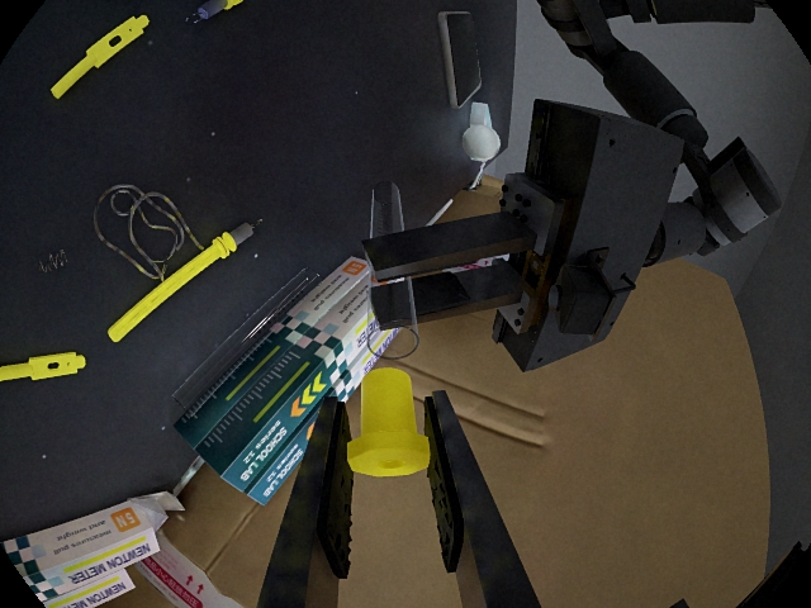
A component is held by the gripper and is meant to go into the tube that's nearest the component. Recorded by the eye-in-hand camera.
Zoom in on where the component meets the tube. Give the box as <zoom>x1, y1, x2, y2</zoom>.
<zoom>260, 290, 470, 500</zoom>
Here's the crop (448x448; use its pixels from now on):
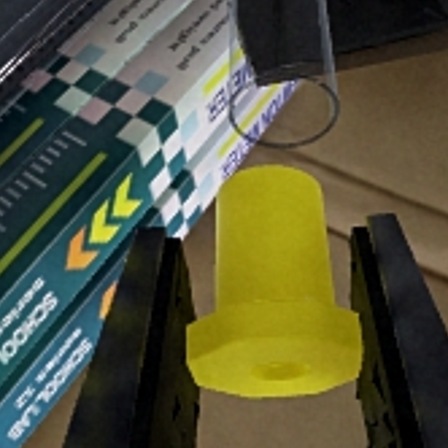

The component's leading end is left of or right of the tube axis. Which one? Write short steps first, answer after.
Leading end at [269, 194], tube at [283, 114]
Gap along the axis ≈ 16.4 mm
Pushed straight in, it lands at [266, 115]
Its miss has a component of 17.4 px left
Scale that way ≈ 5.96 px/mm
Offset = 17.4 / 5.96 = 2.9 mm
Answer: left

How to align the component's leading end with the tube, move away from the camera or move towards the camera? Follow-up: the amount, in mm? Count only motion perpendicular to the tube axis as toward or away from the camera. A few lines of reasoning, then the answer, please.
Leading end at [269, 194], tube at [283, 114]
Gap along the axis ≈ 16.4 mm
Pushed straight in, it lands at [266, 115]
Its miss has a component of 0.1 px away from the camera
Scale that way ≈ 3.97 px/mm
Offset = 0.1 / 3.97 = 0.0 mm
Answer: 0.0 mm

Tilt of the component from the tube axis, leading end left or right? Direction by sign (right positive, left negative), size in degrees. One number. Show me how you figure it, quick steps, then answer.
Leading end at [269, 194]
20 mm back along its center line: [275, 314]
If it were straight, that would be at [273, 312]
The difference has a component of 1.9 px right
At about 7.39 px/mm, that's 1.9 / 7.39 = 0.3 mm
Its tail end leans asin(0.3 / 20) = 1° that way, so its leading end points left
Answer: -1

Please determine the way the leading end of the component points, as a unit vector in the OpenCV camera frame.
[-0.08, -0.68, 0.73]

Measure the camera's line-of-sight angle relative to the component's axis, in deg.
56

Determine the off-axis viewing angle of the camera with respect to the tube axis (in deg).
48
